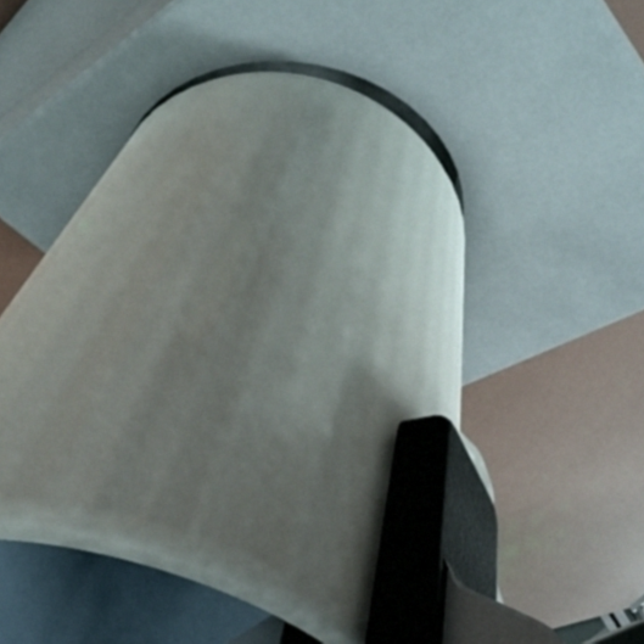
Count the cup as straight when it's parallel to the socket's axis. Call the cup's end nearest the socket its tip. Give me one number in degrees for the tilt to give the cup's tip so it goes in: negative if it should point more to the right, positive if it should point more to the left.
+6.0°

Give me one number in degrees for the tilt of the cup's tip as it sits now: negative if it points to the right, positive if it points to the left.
-6.0°

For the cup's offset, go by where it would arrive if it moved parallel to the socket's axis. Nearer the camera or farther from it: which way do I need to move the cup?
Farther from it.

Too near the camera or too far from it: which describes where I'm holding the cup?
Too near the camera.

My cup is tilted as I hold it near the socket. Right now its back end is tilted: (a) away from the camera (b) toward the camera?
b
